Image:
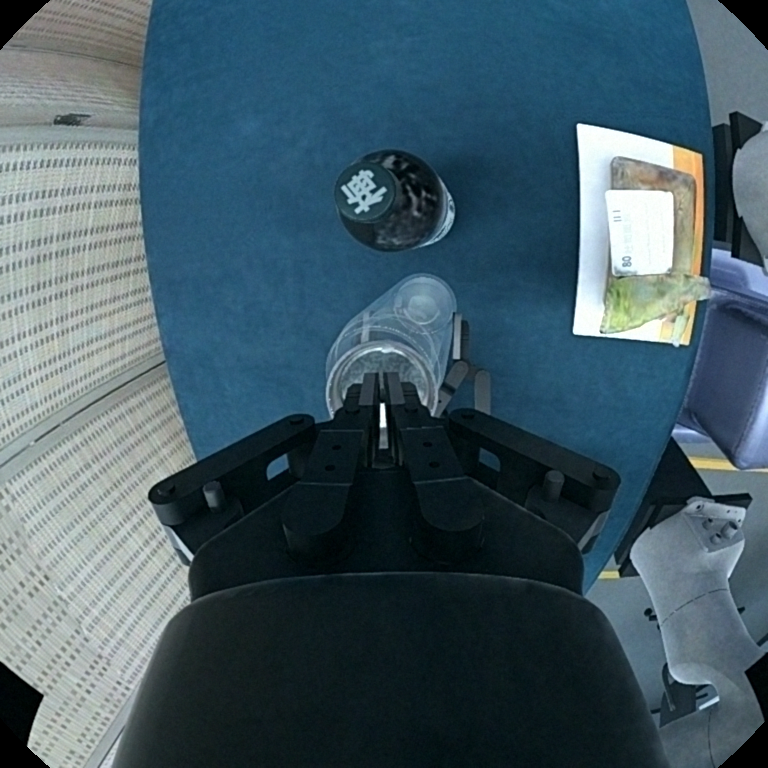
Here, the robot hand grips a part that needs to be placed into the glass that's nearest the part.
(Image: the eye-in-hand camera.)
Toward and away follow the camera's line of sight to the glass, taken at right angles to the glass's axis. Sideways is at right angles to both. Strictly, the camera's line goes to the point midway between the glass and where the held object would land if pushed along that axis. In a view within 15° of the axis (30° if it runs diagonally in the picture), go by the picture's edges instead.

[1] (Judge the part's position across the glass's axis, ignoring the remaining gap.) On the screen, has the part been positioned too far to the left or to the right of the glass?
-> It has been positioned too far to the right.

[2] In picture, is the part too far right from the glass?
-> Yes

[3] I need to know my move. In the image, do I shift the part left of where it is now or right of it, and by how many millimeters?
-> Left of it, 2.8 mm

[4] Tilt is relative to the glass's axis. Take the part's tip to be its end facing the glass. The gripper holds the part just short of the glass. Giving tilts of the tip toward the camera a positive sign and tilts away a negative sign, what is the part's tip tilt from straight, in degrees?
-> -16.9°

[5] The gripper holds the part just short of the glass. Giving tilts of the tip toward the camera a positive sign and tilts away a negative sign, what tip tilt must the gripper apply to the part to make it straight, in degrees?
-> +16.9°

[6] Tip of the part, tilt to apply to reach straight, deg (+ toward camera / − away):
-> 16.9°

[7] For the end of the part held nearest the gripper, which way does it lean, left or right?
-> right

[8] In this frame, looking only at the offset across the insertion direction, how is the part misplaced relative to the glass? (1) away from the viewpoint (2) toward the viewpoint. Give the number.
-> 2
